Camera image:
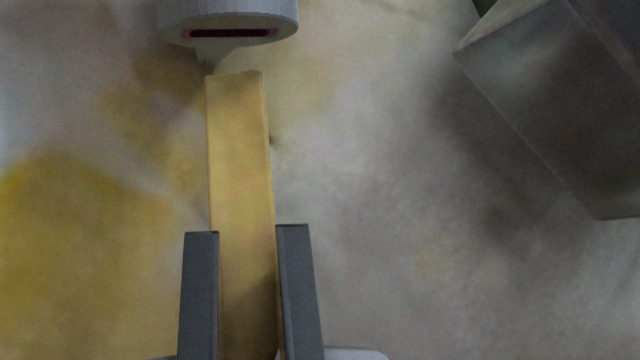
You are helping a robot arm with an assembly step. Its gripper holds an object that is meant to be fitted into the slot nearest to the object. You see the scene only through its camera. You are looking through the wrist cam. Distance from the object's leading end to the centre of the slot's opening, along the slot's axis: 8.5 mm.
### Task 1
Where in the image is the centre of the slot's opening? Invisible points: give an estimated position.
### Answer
[230, 33]
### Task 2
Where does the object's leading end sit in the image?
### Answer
[233, 73]
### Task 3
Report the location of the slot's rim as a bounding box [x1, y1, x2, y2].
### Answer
[187, 29, 272, 37]
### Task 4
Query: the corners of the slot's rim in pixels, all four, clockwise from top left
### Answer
[191, 29], [272, 29], [265, 36], [187, 37]
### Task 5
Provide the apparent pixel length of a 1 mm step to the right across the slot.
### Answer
4.5
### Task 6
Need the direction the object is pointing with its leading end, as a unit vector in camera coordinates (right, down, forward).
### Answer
[-0.09, -0.95, 0.29]
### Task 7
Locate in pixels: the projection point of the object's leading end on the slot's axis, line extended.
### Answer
[232, 70]
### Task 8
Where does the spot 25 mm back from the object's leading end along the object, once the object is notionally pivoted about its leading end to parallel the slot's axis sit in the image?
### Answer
[241, 182]
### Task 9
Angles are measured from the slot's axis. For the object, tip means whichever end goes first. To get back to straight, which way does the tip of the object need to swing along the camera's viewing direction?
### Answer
Toward the camera
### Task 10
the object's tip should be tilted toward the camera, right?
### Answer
yes
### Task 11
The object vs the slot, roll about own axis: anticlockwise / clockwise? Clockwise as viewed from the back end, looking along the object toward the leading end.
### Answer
anticlockwise
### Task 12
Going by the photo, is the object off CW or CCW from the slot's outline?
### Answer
It's off 17° CCW.
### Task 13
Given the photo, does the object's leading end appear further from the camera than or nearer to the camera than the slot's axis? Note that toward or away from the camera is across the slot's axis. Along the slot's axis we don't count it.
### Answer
further
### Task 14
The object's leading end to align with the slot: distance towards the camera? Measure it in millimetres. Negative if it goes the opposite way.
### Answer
3.3
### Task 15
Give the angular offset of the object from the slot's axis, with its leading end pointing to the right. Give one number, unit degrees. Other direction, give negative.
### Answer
0
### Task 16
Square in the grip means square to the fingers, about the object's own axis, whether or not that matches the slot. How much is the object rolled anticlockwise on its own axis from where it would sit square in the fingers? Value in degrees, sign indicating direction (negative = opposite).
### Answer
6
